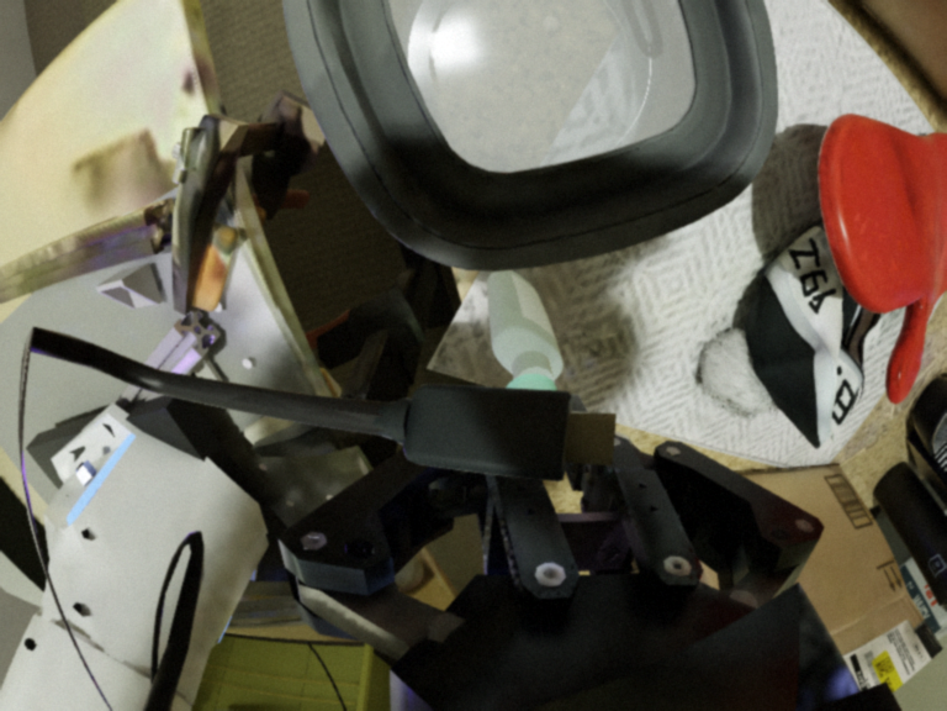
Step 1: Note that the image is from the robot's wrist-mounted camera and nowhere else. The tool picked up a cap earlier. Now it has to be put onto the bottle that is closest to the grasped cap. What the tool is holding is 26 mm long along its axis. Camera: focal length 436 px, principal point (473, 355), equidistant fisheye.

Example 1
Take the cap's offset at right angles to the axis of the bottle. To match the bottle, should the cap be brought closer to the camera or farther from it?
Farther
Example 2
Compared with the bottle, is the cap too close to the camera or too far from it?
Too close
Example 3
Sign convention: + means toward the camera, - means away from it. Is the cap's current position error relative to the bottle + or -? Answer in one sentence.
The error is +.
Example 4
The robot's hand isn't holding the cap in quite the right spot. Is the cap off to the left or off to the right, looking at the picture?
It's off to the left.
